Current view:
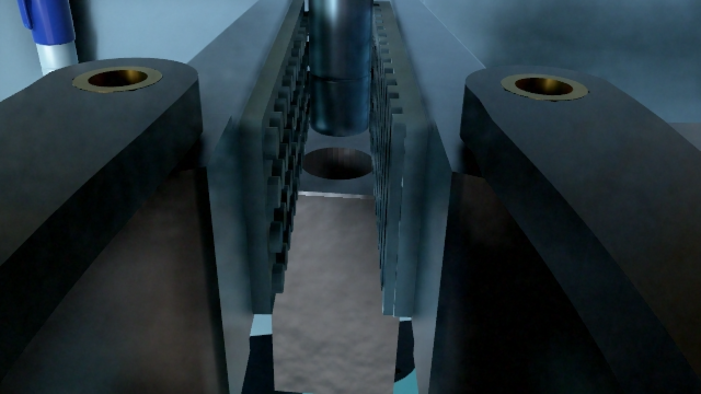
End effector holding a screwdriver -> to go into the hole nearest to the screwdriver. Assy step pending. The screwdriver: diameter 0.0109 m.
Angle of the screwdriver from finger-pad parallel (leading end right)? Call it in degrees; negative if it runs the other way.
0
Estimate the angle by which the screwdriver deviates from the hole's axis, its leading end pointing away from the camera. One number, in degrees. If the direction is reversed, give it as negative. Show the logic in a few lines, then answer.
If it were straight, the screwdriver would be seen about 68° from end-on
It's seen about 68° from end-on
Its back end leans 68 - 68 = 0°
Final answer: 0
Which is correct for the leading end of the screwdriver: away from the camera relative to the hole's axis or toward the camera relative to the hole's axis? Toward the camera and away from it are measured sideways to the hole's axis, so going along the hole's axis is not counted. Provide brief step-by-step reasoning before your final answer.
Leading end at (339, 125), hole at (338, 162)
Gap along the axis ≈ 6.0 mm
Pushed straight in, it lands at (338, 155)
Its miss has a component of 7.3 px away from the camera
Scale that way ≈ 2.29 px/mm
Offset = 7.3 / 2.29 = 3.2 mm
Final answer: away
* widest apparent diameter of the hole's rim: 75 px
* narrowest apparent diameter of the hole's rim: 32 px
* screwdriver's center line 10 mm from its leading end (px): (340, 72)
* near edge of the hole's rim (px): (337, 179)
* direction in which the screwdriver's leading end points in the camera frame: [-0.02, 0.87, 0.49]
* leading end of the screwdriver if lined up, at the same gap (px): (338, 132)
